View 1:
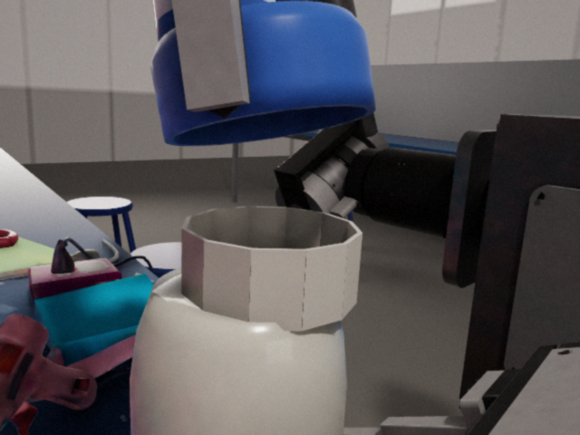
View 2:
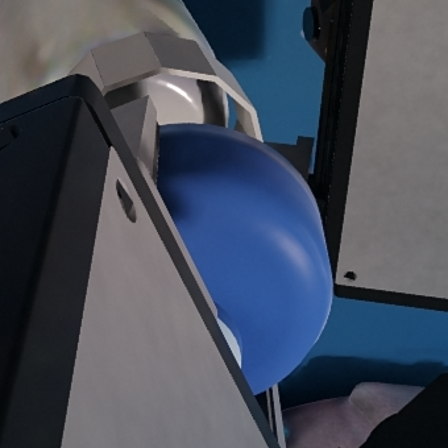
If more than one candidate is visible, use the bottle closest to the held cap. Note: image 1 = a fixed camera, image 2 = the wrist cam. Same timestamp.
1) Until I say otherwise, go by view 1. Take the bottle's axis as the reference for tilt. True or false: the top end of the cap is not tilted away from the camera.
False
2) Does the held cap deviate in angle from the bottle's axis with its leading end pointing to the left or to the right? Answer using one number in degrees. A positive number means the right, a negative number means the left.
11
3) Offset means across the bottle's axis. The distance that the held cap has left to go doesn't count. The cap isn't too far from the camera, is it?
No, it isn't.
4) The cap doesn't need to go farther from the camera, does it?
Yes, it does.
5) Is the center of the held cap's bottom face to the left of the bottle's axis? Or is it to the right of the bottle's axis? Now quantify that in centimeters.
Left, 0.15 cm
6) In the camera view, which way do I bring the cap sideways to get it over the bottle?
To the right
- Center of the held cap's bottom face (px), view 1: (270, 127)
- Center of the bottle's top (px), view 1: (271, 224)
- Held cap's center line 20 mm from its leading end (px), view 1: (259, 57)
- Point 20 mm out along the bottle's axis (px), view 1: (274, 158)
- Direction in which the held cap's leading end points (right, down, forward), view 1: [0.15, 0.99, 0.05]
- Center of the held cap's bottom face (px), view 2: (189, 241)
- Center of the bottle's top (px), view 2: (162, 168)
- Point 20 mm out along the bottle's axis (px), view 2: (180, 211)
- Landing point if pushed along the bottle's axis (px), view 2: (162, 176)
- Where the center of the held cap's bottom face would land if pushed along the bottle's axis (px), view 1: (267, 225)
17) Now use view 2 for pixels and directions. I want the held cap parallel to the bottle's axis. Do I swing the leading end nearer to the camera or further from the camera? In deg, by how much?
Nearer, 6°
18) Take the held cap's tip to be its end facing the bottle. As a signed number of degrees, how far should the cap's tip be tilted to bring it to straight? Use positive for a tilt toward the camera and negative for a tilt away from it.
+6°
